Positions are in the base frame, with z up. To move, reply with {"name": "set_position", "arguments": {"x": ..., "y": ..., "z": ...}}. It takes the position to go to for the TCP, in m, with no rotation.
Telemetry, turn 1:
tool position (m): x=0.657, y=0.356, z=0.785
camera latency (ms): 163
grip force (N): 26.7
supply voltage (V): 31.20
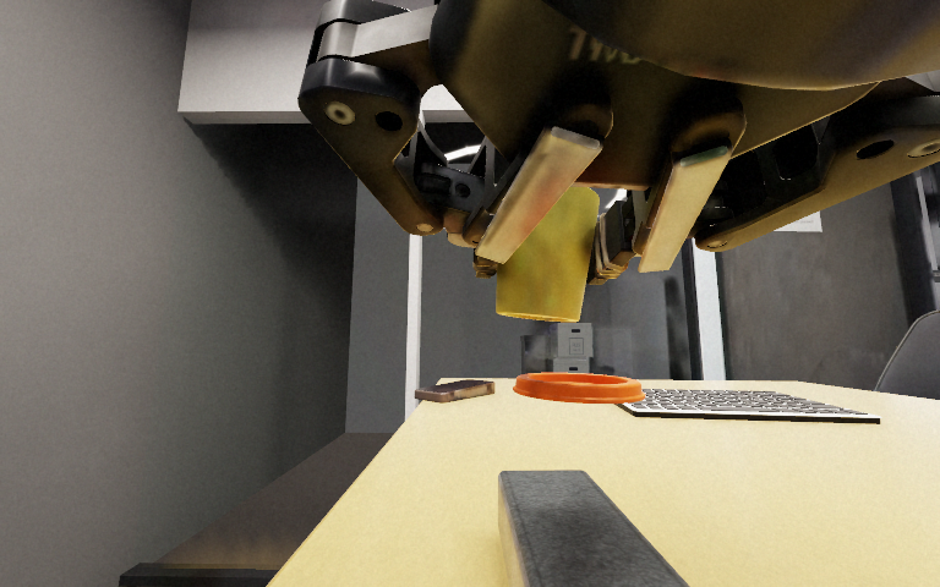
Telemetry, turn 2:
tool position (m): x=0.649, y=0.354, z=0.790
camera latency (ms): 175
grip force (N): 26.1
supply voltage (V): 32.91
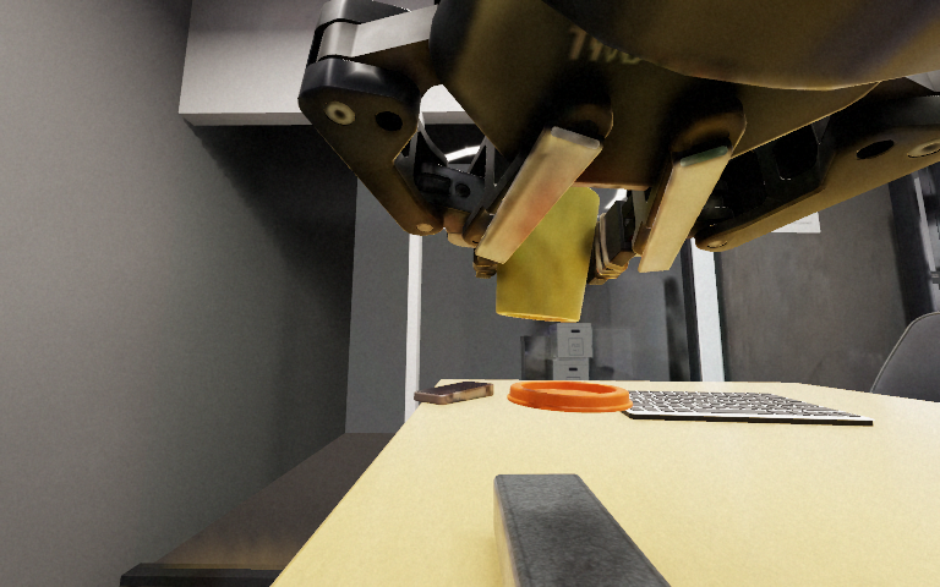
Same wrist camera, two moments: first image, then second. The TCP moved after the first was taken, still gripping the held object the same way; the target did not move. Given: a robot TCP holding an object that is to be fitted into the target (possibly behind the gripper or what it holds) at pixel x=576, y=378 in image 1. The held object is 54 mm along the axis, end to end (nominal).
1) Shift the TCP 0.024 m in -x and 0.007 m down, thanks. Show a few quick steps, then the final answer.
Now at x=0.649, y=0.354, z=0.790
Move by x=-0.024, y=0.000, z=-0.007
x: 0.649 - 0.024 = 0.625
y: 0.354 + 0.000 = 0.354
z: 0.790 - 0.007 = 0.783
So: {"name": "set_position", "arguments": {"x": 0.625, "y": 0.354, "z": 0.783}}
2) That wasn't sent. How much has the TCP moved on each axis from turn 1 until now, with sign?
x=-0.008, y=-0.002, z=0.005
